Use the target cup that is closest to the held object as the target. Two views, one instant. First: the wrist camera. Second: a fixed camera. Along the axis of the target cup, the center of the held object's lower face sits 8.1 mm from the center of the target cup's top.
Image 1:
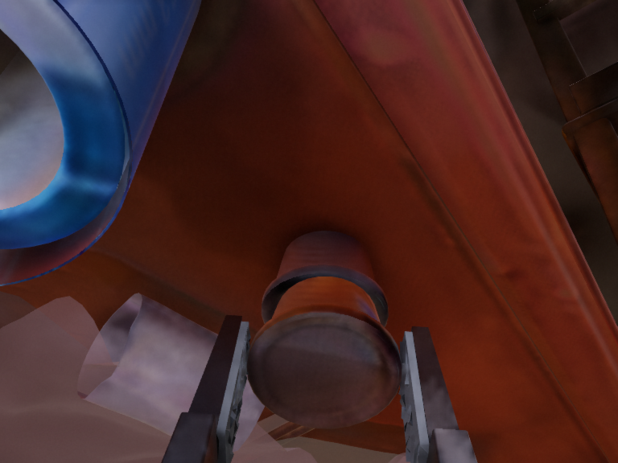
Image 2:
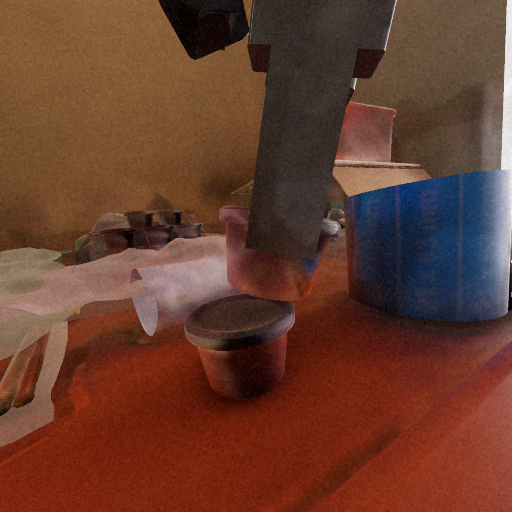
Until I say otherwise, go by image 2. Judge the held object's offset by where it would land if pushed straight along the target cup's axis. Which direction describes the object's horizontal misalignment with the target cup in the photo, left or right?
Right
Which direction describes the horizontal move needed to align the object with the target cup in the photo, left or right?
Left
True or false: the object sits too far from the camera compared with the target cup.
False
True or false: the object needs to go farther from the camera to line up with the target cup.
True
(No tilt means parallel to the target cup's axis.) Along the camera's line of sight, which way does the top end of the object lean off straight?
Toward the camera
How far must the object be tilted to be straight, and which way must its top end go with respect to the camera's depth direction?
2 degrees, top end away from the camera
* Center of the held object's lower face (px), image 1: [326, 316]
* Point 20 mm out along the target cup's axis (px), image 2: [233, 256]
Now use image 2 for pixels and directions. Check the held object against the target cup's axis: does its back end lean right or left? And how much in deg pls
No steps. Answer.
Right, 14°
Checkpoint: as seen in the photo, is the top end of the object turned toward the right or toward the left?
right
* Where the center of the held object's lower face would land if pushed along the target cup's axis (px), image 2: [269, 307]
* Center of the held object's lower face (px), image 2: [267, 286]
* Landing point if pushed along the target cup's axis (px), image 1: [327, 295]
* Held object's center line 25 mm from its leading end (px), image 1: [323, 374]
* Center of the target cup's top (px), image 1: [324, 317]
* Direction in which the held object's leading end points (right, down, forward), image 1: [0.05, -0.50, 0.86]
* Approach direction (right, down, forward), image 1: [0.04, -0.70, 0.71]
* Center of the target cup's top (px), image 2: [239, 308]
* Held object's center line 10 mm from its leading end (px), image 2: [272, 259]
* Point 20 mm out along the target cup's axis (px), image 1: [322, 371]
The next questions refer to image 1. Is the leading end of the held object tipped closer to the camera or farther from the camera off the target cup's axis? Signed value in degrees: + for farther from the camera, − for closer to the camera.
+14
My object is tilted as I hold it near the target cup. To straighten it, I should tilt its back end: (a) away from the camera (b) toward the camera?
a
